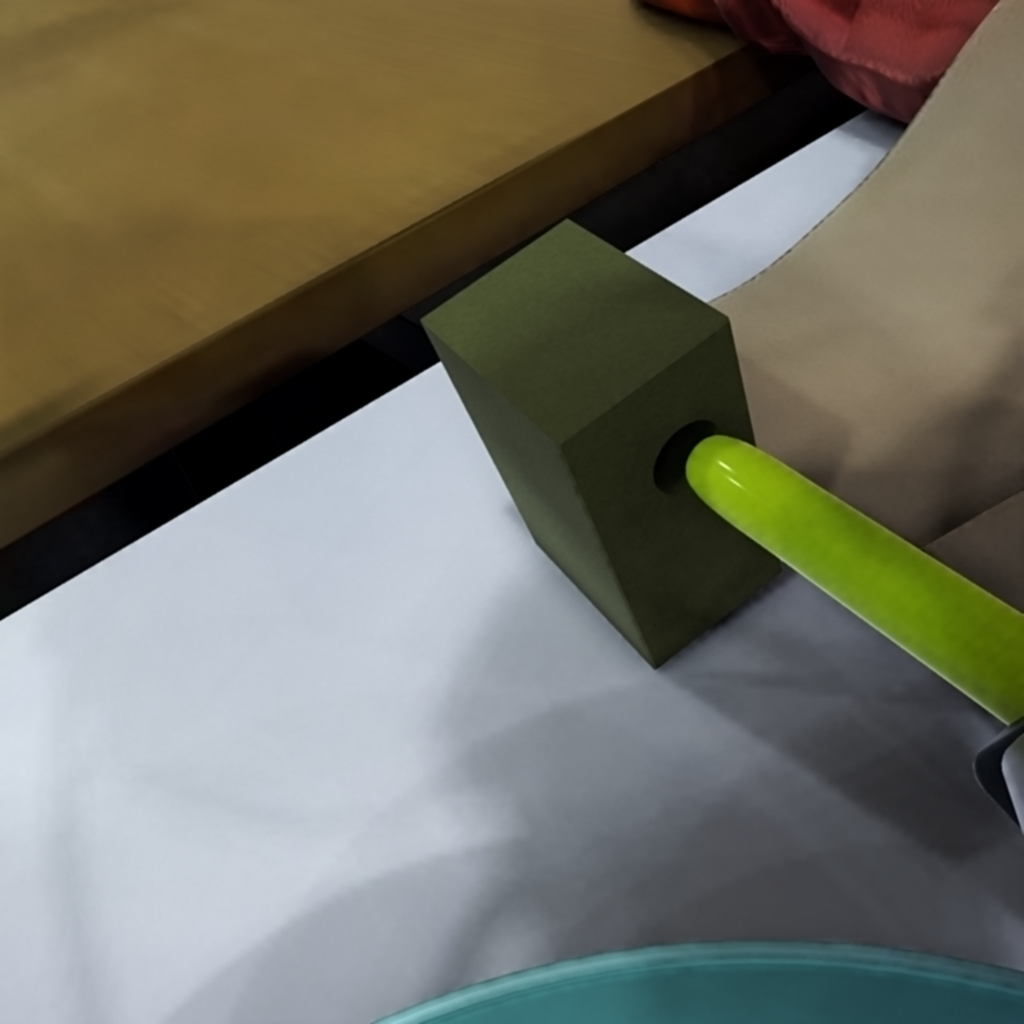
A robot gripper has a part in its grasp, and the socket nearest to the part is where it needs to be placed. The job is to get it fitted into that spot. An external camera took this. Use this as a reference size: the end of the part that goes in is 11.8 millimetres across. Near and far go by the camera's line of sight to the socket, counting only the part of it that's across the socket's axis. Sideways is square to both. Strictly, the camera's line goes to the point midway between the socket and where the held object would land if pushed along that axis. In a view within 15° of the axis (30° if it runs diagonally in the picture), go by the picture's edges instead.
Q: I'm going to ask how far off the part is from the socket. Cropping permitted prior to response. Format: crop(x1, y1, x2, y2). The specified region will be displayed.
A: crop(530, 240, 930, 640)
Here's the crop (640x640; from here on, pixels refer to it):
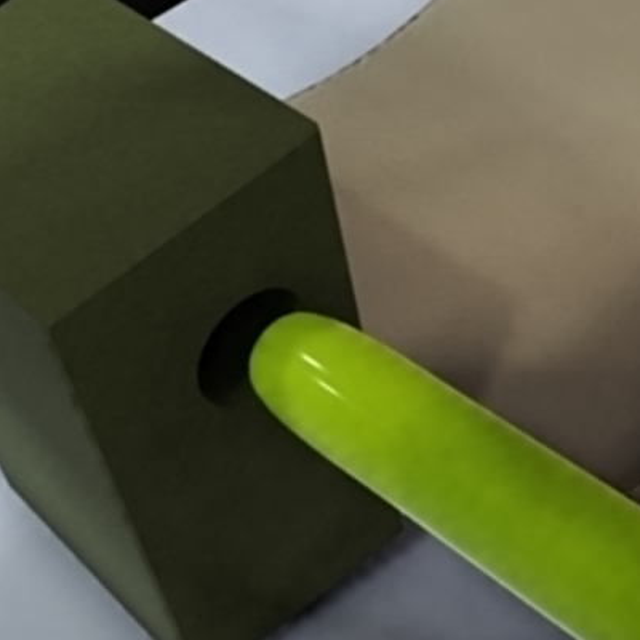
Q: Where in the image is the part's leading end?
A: (276, 347)
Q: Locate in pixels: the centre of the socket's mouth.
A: (252, 348)
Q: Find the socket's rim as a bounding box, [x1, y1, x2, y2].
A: [197, 288, 306, 406]
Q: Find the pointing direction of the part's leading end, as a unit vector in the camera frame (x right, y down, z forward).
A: [-0.56, -0.50, 0.66]
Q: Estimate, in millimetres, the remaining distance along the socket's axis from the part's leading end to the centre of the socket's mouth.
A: 4.1 mm
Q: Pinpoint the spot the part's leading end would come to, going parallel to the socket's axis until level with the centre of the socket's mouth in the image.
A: (250, 327)
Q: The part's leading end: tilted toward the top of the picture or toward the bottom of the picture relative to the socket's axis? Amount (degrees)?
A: Down, 3°
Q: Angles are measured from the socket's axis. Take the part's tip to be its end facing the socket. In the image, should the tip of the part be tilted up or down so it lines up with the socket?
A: up
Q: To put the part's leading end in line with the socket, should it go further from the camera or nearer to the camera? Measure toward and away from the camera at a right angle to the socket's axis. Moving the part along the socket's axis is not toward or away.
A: Further
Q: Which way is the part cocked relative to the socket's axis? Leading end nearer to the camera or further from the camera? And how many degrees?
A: Nearer, 2°
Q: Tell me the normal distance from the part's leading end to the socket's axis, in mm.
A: 2.9 mm
